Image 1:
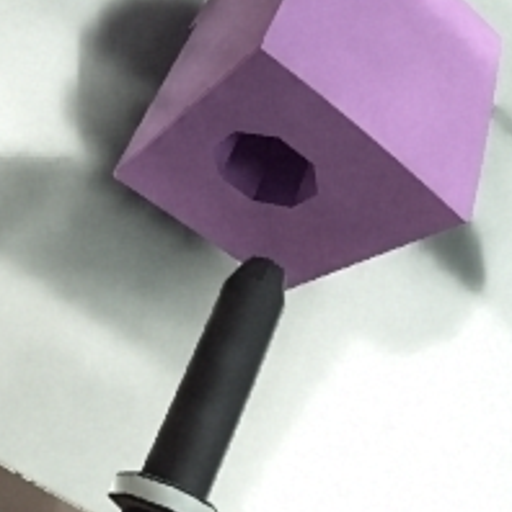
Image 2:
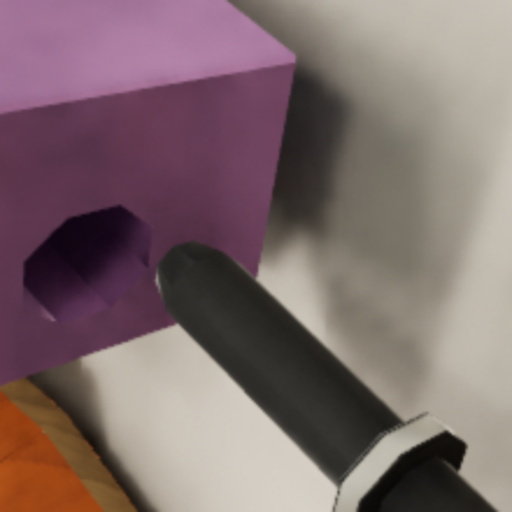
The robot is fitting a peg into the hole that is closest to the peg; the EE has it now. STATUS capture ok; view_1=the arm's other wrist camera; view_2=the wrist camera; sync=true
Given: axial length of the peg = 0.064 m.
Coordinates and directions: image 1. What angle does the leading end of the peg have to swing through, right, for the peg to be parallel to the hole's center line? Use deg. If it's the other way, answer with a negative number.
0
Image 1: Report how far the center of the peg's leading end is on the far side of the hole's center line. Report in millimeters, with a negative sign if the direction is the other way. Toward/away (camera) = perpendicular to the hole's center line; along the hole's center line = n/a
5.0
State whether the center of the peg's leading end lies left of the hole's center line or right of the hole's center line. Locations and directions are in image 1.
Right
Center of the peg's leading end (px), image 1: (265, 267)
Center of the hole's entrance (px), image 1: (264, 170)
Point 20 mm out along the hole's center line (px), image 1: (204, 311)
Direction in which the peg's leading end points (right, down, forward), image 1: [0.41, -0.86, 0.31]
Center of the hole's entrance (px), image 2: (89, 265)
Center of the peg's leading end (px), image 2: (178, 262)
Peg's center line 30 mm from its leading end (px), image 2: (396, 478)
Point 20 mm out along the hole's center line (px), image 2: (214, 394)
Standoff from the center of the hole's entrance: 9.3 mm
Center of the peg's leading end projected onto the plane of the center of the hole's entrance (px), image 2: (121, 206)
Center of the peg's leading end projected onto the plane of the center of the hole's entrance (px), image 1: (289, 207)
